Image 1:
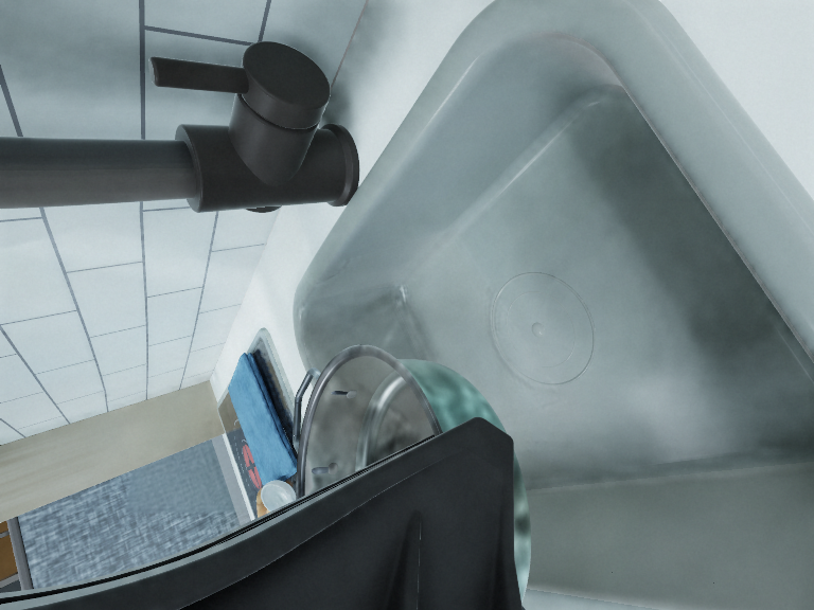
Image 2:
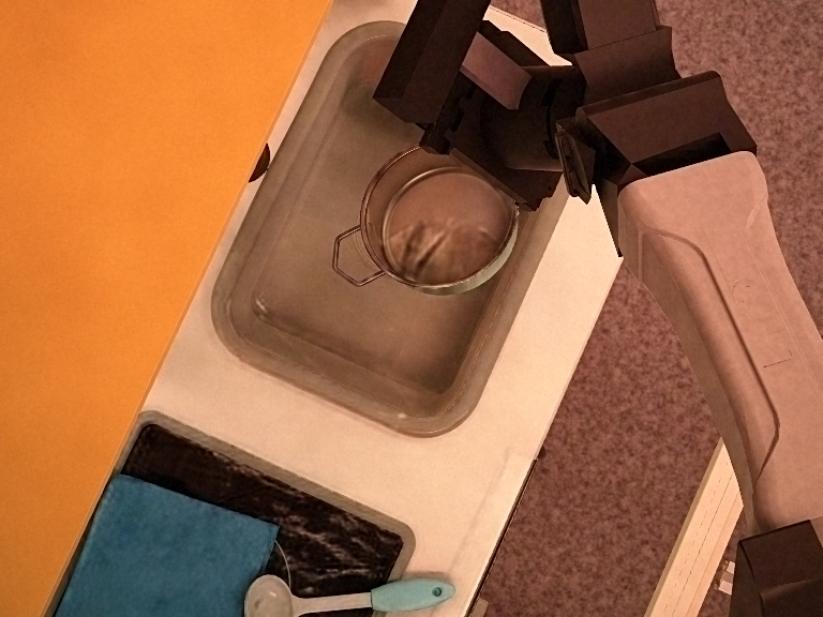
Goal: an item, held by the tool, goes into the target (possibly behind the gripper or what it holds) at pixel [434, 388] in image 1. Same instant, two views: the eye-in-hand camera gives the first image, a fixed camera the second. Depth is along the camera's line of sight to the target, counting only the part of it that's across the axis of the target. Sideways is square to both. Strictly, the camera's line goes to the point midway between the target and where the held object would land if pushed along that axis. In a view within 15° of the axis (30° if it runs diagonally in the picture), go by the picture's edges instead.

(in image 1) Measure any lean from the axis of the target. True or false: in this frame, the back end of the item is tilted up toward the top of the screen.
True
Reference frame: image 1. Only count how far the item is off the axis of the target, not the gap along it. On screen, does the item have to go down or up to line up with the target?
Up
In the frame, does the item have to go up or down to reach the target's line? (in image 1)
It has to go up in the frame.
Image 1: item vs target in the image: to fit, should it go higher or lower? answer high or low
high
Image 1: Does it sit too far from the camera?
No.
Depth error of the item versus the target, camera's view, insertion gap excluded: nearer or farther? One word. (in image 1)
nearer
